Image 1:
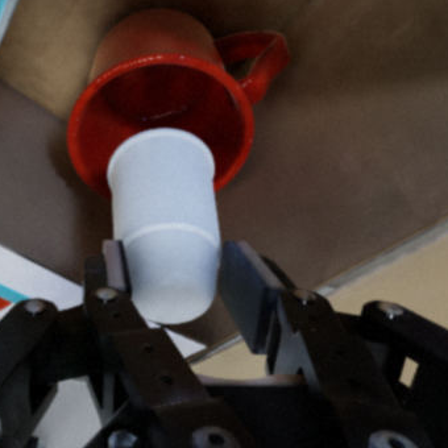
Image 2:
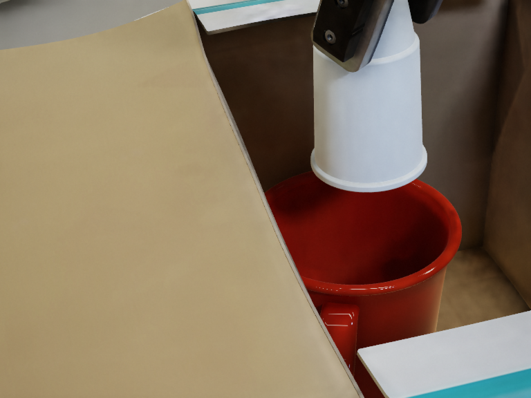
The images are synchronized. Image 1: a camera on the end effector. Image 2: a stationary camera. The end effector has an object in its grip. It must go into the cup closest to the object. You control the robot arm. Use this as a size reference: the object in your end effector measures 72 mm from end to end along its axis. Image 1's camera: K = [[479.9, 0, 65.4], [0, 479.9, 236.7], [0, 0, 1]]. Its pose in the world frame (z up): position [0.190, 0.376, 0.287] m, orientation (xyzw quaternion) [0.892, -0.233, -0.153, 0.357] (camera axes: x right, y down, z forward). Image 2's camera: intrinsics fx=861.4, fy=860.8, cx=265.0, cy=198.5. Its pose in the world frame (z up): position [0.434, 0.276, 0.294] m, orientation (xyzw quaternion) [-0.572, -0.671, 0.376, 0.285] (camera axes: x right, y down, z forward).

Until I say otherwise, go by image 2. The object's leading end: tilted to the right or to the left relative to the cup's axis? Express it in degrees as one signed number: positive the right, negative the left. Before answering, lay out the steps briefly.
Leading end at (368, 163)
30 mm back along its center line: (367, 95)
If it were straight, that would be at (369, 95)
The difference has a component of 2.7 px to the left
At about 2.68 px/mm, that's 2.7 / 2.68 = 1.0 mm
Its tail end leans asin(1.0 / 30) = 2° that way, so its leading end points to the right
Final answer: 2
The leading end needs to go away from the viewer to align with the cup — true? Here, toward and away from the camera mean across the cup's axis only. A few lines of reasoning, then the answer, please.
Image 2: leading end at (368, 163), cup at (352, 221)
Image 1: leading end at (159, 170), cup at (157, 144)
Let g be the gap along the axis, d the offset away from image 2's camera, and s the offset to the right in image 2
s ≈ 6.3 mm
In image 2 it looks 23.1 mm out along the axis: 0.82 g + 0.58 d - 0.01 s = 23.1
In image 1 it looks 0.3 mm across the axis (right is positive): -0.89 d - 0.45 s = 0.3
Solving: g = 30.7 mm, d = -3.5 mm
Final answer: Yes
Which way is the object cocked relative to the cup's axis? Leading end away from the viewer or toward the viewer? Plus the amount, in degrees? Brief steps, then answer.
If it were straight, the object would be seen about 59° from end-on
It's seen about 58° from end-on
Its tail end leans 59 - 58 = 1° toward the viewer, so its leading end points away from the viewer
Final answer: Away, 1 deg
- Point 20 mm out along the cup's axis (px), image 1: (158, 168)
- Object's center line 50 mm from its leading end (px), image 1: (166, 256)
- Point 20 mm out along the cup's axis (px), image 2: (352, 181)
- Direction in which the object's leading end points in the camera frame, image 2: [0.08, 0.83, 0.56]
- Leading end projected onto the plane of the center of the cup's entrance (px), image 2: (367, 226)
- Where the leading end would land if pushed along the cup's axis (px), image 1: (157, 131)
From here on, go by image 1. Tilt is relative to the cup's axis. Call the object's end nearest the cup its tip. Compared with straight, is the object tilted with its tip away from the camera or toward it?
It's tilted with its tip toward the camera.
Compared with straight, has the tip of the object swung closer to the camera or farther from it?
closer
